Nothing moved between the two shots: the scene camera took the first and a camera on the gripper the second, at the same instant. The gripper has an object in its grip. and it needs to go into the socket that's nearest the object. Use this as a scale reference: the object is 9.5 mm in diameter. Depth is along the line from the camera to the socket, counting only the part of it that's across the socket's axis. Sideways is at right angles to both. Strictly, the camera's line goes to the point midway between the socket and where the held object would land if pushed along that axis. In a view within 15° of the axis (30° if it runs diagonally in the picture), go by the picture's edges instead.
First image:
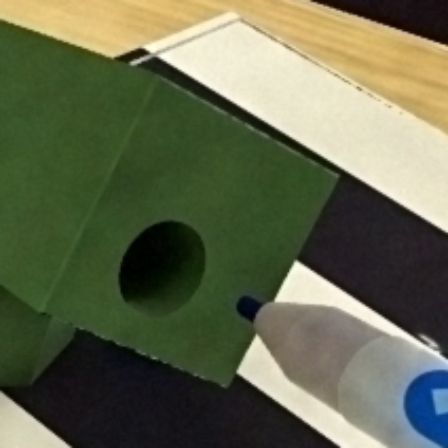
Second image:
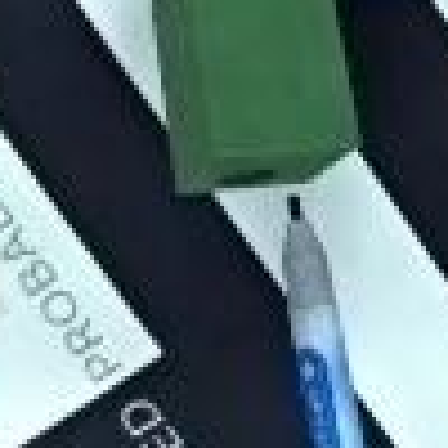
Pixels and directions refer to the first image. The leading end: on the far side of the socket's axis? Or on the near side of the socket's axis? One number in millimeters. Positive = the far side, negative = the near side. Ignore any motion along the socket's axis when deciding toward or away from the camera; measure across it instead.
8

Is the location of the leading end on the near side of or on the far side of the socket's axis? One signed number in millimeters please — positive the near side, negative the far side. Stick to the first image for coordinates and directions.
-8

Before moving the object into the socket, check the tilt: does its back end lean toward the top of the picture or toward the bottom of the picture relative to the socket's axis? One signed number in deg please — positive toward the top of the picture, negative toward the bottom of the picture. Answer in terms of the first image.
0
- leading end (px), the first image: (241, 303)
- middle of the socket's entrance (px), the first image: (162, 269)
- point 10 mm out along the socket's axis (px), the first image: (215, 299)
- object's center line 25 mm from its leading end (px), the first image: (399, 394)
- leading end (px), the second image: (292, 194)
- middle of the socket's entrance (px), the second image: (247, 178)
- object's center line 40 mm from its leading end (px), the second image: (330, 399)
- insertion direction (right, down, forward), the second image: [-0.17, -0.97, 0.17]
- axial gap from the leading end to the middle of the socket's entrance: 4 mm
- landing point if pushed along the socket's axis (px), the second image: (288, 174)
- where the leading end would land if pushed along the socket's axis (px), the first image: (220, 291)

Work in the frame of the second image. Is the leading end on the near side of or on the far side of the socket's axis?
far side

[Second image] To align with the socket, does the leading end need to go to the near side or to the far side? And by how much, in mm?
near side, 3 mm

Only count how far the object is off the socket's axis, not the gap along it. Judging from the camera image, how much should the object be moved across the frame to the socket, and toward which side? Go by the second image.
8 mm toward the left

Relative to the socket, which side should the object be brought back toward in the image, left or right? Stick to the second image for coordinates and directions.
Left
